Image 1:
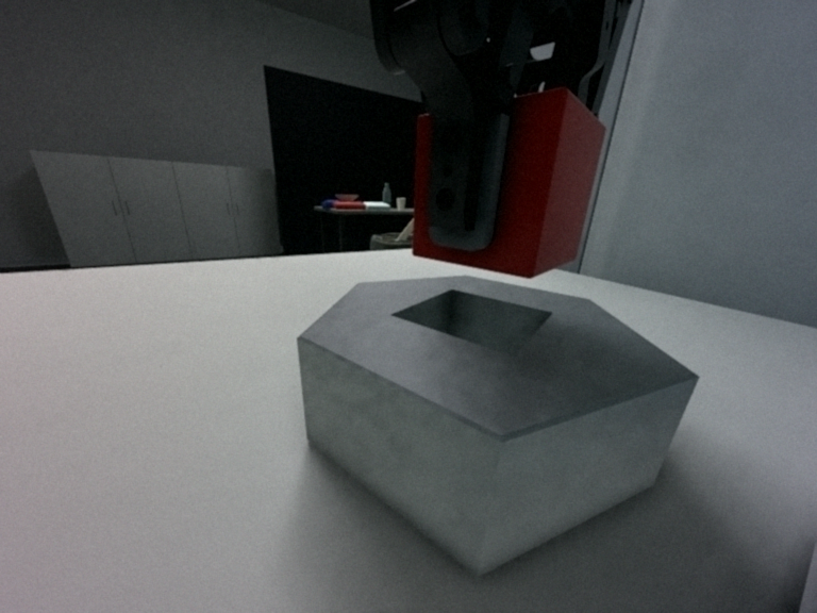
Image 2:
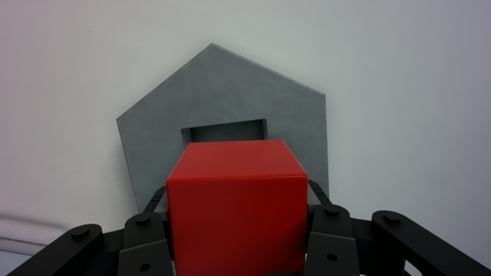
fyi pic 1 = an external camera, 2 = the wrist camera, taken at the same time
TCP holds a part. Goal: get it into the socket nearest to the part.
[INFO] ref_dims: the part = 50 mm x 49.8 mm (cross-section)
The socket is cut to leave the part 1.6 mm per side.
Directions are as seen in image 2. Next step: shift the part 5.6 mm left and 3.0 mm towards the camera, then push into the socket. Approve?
Not yet. Twist the part 4.9° counterclockwise, as seen from its back end. Then make that move, and slide it straight in.
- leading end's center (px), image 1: (494, 258)
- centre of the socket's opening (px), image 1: (474, 313)
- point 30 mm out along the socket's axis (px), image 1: (483, 244)
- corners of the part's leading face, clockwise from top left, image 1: (410, 256), (473, 246), (576, 261), (531, 280)
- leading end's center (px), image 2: (237, 184)
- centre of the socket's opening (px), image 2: (228, 163)
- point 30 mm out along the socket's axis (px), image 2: (227, 183)
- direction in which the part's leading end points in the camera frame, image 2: [-0.04, -0.25, 0.97]
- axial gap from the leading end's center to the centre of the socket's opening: 24.2 mm
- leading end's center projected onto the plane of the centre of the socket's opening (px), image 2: (237, 168)
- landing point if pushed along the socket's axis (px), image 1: (487, 312)
